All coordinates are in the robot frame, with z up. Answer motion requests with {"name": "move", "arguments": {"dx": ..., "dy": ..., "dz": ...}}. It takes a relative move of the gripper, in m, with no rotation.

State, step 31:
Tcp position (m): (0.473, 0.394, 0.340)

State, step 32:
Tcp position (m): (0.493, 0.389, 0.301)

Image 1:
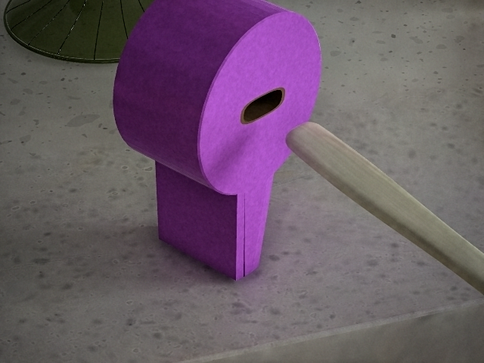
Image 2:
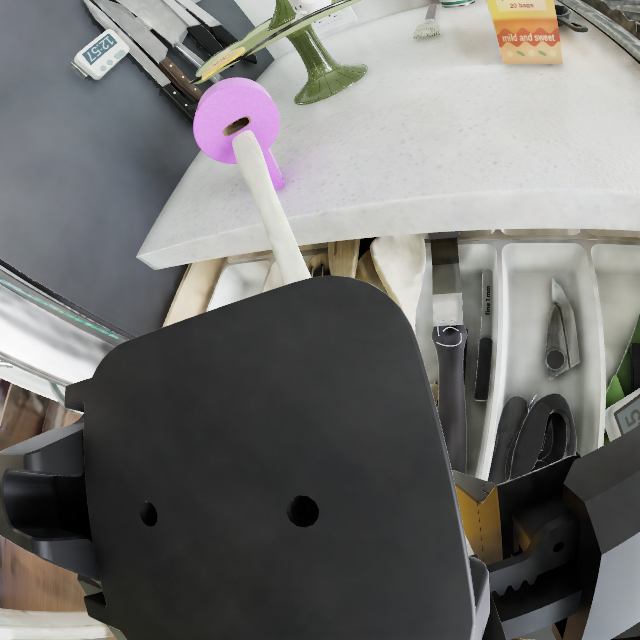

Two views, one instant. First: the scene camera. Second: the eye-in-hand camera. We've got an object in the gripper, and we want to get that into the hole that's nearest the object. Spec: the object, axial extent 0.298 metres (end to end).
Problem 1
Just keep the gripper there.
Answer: {"name": "move", "arguments": {"dx": 0.000, "dy": 0.000, "dz": 0.000}}
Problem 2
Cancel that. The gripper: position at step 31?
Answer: (0.473, 0.394, 0.340)
